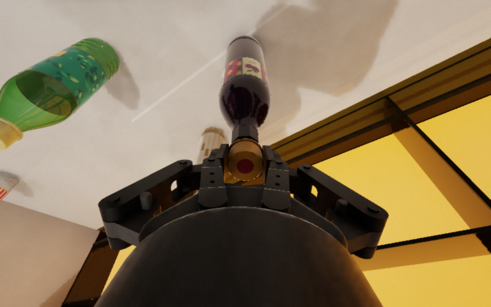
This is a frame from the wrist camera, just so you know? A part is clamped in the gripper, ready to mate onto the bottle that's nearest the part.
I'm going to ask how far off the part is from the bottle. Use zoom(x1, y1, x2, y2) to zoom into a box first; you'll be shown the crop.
zoom(200, 110, 300, 210)
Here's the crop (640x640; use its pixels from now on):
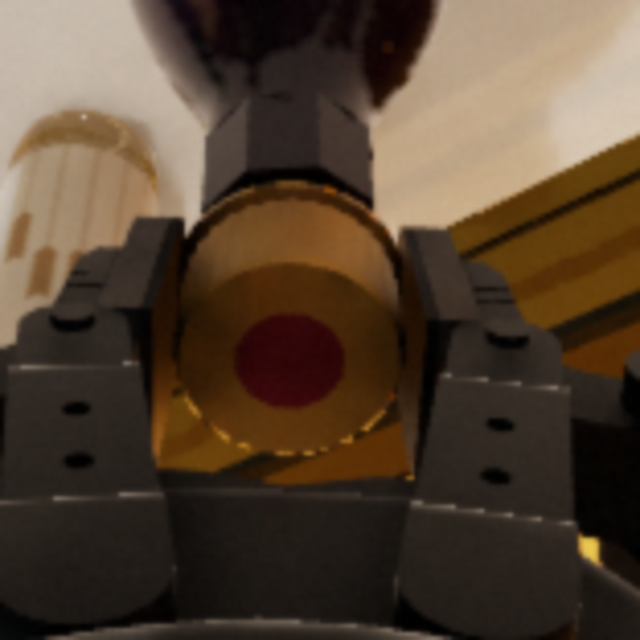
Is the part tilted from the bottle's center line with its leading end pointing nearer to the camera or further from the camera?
further
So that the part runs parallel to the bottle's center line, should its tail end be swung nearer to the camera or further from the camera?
further
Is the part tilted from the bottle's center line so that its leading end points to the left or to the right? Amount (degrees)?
0 degrees
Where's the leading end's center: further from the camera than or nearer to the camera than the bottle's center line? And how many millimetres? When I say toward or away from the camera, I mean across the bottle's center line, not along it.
3.9 mm further
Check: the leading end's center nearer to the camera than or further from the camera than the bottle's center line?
further
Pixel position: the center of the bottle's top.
(290, 232)
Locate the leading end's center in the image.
(289, 289)
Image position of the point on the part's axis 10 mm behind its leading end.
(289, 323)
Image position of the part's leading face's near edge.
(289, 181)
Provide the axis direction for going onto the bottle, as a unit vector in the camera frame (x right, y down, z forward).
[0.00, -0.72, 0.69]
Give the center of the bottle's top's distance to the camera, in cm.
17.6 cm
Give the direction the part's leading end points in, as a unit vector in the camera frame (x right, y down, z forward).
[0.00, -0.45, 0.89]
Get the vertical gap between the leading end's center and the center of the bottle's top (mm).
7.6
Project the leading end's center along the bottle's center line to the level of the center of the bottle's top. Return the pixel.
(289, 251)
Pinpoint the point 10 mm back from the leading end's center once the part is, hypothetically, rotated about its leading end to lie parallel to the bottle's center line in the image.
(289, 343)
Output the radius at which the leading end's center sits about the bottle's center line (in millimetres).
3.9
